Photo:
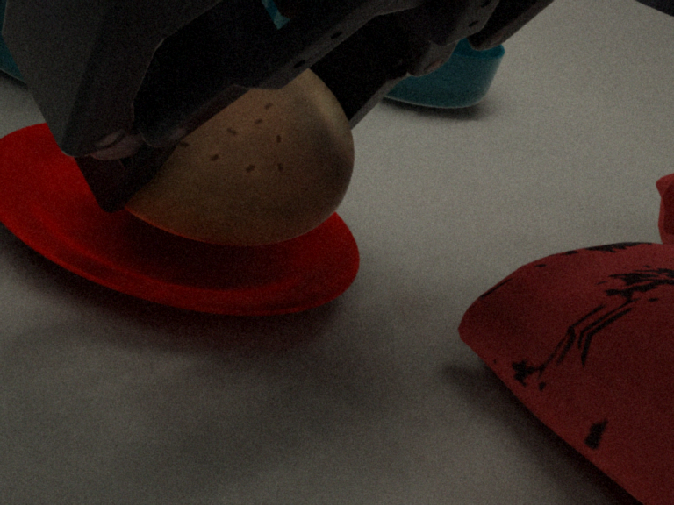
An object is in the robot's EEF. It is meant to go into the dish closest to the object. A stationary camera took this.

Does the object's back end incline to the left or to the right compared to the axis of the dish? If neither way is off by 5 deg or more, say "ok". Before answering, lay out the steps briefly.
Leading end at [215, 154]
10 mm back along its center line: [223, 125]
If it were straight, that would be at [225, 119]
The difference has a component of 0.4 px to the left
At about 4.05 px/mm, that's 0.4 / 4.05 = 0.1 mm
Its back end leans asin(0.1 / 10) = 1° that way, so its leading end points to the right
So: ok

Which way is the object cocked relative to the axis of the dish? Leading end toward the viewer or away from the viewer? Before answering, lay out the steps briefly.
Leading end at [215, 154]
10 mm back along its center line: [223, 125]
If it were straight, that would be at [225, 119]
The difference has a component of 4.3 px toward the viewer
At about 1.37 px/mm, that's 4.3 / 1.37 = 3.1 mm
Its back end leans asin(3.1 / 10) = 18° that way, so its leading end points away from the viewer
So: away
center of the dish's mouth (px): [185, 206]
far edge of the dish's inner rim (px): [202, 147]
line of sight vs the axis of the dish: 65 deg
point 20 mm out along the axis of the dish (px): [204, 137]
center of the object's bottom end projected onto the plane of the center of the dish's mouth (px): [199, 210]
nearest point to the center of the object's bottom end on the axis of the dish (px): [200, 150]
